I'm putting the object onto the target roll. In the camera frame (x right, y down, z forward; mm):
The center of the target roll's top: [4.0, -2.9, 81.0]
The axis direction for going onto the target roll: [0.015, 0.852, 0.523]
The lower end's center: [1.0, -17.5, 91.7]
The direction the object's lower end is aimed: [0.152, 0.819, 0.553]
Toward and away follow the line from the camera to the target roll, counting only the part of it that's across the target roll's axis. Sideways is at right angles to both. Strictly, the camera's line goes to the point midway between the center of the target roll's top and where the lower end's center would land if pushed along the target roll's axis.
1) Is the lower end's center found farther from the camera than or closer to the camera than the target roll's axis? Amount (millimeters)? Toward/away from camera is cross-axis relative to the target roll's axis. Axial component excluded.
Farther, 16.7 mm
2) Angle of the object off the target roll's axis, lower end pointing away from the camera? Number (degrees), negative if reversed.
3
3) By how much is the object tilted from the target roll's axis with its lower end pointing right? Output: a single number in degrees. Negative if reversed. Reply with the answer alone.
8
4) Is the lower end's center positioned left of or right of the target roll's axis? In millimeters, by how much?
Left, 3.3 mm
